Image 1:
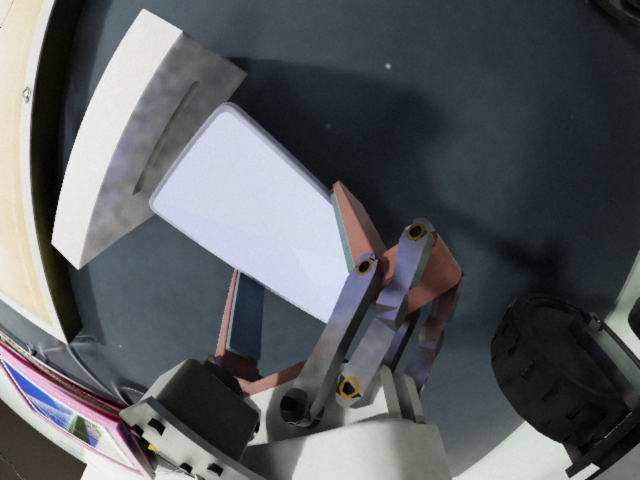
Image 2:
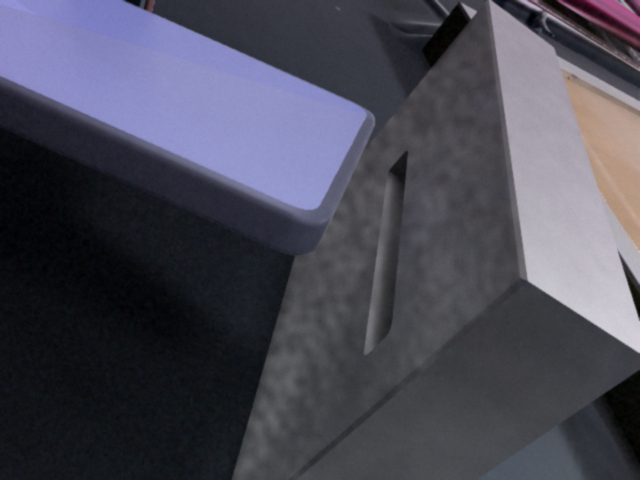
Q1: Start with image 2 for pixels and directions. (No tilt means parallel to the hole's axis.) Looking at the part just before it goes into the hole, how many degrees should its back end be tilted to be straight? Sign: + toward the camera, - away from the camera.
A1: +13.0°
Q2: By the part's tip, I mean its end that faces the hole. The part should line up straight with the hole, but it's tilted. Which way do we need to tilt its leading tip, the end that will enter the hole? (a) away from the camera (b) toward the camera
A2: a
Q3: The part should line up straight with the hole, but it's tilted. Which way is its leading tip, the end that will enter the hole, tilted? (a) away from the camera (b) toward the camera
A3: b
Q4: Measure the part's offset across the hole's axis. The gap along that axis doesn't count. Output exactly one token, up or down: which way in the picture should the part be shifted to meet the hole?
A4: down
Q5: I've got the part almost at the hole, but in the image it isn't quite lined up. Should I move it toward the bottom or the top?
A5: bottom
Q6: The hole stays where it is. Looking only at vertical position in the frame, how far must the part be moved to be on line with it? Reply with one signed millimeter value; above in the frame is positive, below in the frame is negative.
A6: -7.0 mm
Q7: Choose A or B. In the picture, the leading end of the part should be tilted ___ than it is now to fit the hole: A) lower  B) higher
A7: A
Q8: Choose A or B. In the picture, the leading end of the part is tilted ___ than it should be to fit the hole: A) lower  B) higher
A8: B
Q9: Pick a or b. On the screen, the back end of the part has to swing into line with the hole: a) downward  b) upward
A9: b
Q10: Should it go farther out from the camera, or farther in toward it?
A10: Farther out from the camera, 9.1 mm.
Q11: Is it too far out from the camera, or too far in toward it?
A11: Too far in toward the camera, 9.1 mm.
